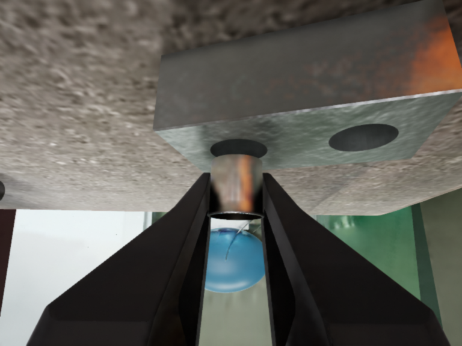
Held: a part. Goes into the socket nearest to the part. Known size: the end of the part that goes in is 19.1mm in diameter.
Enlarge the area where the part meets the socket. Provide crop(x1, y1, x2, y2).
crop(170, 100, 300, 230)
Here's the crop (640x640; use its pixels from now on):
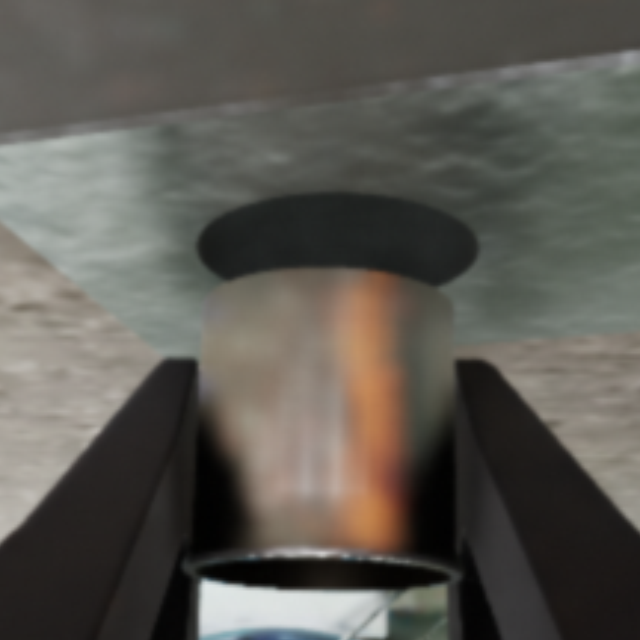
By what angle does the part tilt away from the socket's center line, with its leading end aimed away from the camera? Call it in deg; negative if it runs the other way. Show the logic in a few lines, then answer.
If it were straight, the part would be seen about 69° from end-on
It's seen about 72° from end-on
Its back end leans 72 - 69 = 3° away from the camera, so its leading end points towards the camera
Answer: -3
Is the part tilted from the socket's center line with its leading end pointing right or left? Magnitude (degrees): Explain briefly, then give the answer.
Leading end at (328, 308)
20 mm back along its center line: (323, 570)
If it were straight, that would be at (325, 568)
The difference has a component of 2.2 px left
At about 13.88 px/mm, that's 2.2 / 13.88 = 0.2 mm
Its back end leans asin(0.2 / 20) = 1° that way, so its leading end points right
Answer: Right, 1°
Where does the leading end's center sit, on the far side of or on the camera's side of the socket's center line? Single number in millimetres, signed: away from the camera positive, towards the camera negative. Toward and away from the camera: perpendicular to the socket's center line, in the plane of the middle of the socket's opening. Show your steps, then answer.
Leading end at (328, 308), socket at (337, 252)
Gap along the axis ≈ 3.3 mm
Pushed straight in, it lands at (328, 268)
Its miss has a component of 15.4 px away from the camera
Scale that way ≈ 5.06 px/mm
Offset = 15.4 / 5.06 = 3.0 mm
Answer: 3.0
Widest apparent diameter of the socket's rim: 282 px
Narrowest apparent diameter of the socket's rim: 110 px
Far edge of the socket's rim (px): (336, 302)
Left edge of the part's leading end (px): (203, 306)
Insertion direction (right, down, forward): [0.02, -0.95, 0.32]
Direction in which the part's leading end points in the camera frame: [0.03, -0.96, 0.27]
